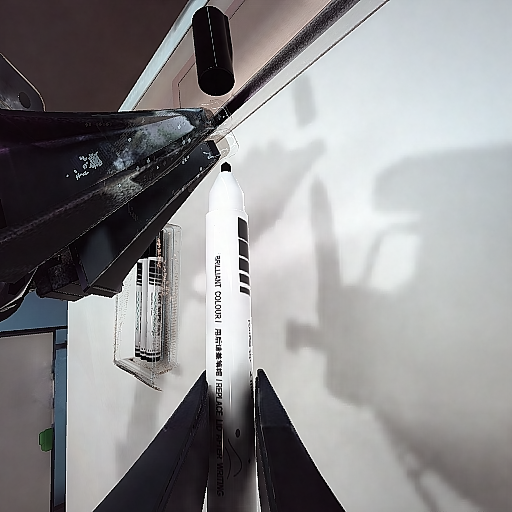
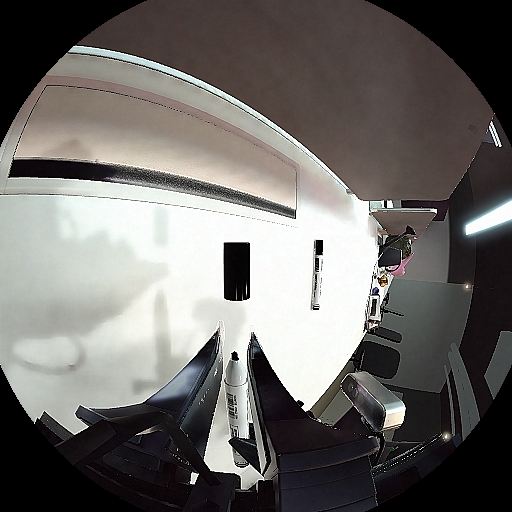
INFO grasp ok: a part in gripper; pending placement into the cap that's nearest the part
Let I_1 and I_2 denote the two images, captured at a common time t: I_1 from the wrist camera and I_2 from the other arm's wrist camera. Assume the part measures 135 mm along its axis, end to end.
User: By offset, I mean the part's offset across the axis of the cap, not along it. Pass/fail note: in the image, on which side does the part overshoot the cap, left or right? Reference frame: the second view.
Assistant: Left

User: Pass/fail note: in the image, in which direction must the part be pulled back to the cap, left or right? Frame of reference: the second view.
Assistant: Right

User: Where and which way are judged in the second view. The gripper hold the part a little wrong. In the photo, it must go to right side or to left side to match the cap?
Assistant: Right side

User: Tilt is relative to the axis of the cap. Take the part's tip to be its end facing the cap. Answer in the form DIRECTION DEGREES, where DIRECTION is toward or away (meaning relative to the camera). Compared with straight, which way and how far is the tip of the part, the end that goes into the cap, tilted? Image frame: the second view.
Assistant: away 5.2

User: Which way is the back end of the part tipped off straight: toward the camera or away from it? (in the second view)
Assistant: The back end is tipped toward the camera.

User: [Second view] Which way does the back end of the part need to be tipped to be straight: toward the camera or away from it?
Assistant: The back end needs to be tipped away from the camera.
